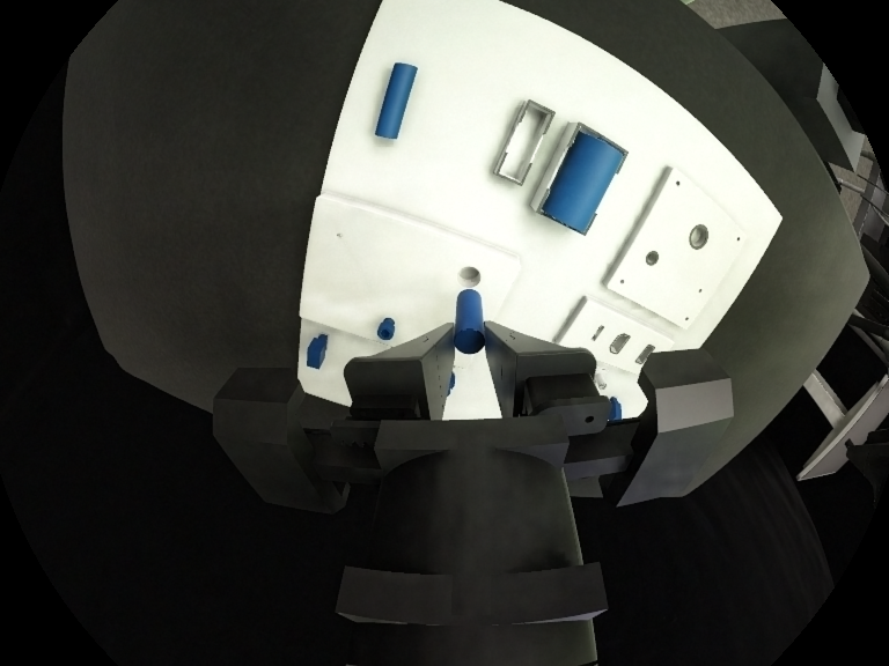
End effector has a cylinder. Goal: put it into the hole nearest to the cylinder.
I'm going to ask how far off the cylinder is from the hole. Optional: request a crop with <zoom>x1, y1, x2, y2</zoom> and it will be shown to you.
<zoom>420, 240, 560, 380</zoom>
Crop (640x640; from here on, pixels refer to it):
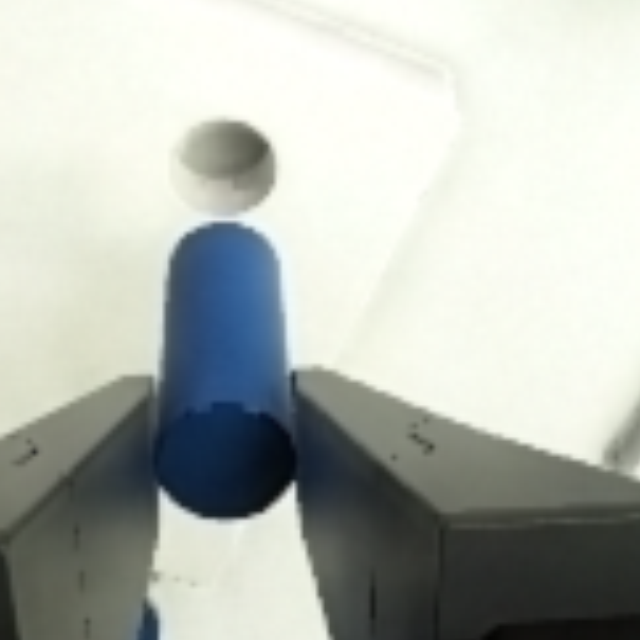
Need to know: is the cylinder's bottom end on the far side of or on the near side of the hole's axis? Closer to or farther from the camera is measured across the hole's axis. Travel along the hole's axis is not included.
Far side
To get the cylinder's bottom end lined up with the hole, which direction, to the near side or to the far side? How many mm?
Near side, 4 mm
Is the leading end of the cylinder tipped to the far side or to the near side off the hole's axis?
Far side
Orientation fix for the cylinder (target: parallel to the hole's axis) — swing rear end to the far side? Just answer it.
Yes
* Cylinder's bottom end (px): (224, 271)
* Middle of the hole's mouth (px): (222, 169)
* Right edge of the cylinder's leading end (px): (281, 270)
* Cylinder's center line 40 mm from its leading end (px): (225, 422)
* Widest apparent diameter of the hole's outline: 109 px
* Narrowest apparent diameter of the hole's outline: 97 px
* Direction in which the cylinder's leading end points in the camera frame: [0.06, -0.53, 0.85]
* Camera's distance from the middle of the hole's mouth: 22.8 cm
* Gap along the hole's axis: 25 mm
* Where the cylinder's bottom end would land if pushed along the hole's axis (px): (220, 191)
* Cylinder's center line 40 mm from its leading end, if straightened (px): (230, 440)
